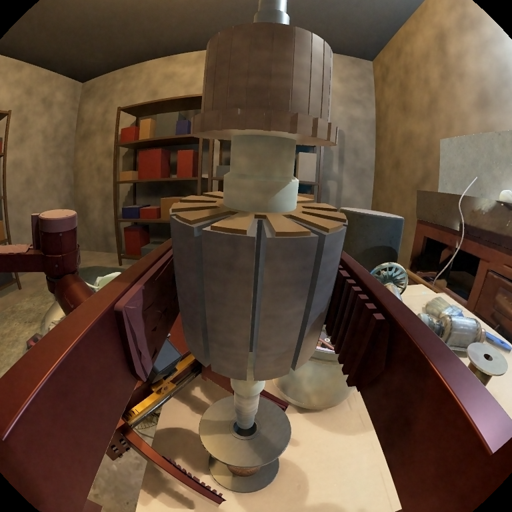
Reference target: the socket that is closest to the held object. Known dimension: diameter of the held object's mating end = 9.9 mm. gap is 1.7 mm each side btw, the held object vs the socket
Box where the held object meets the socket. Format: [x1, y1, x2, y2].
[190, 360, 290, 460]
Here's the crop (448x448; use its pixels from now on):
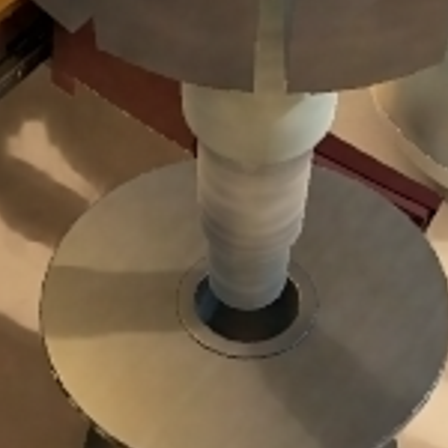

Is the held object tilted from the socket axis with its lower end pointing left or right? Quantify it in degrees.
left, 1 degree

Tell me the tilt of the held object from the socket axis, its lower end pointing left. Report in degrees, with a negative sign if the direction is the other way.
1

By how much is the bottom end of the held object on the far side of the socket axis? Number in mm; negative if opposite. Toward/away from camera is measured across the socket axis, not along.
0

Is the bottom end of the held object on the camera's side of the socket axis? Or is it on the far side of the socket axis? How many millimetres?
0 mm

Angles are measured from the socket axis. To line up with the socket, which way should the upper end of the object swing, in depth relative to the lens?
Away from the lens
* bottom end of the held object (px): (246, 279)
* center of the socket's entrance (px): (247, 300)
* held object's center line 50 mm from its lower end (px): (260, 72)
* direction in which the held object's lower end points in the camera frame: [-0.06, 0.91, 0.42]
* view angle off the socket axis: 31 degrees
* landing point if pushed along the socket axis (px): (246, 299)
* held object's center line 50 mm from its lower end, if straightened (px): (255, 21)
